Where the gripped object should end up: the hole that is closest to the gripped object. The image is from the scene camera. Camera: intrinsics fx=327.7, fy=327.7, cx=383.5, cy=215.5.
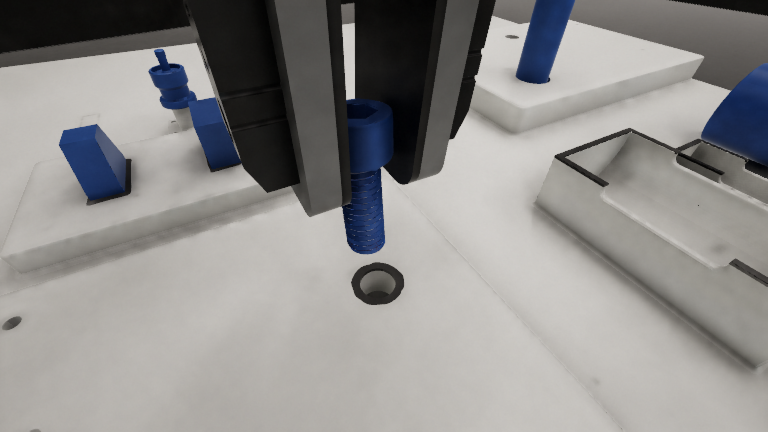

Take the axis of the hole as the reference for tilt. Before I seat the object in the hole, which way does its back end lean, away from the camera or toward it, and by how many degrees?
Away from the camera, by 6 degrees.
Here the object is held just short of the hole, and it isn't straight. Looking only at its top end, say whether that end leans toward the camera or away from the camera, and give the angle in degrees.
Away from the camera, 6°
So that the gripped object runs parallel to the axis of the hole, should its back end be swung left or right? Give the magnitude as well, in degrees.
2° right
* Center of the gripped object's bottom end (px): (366, 241)
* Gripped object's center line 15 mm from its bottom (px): (361, 181)
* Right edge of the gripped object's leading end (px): (385, 240)
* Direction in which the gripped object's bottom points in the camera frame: [0.03, 0.79, 0.61]
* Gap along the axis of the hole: 15 mm
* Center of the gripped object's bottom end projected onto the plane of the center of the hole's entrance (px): (368, 283)
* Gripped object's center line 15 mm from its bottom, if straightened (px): (363, 186)
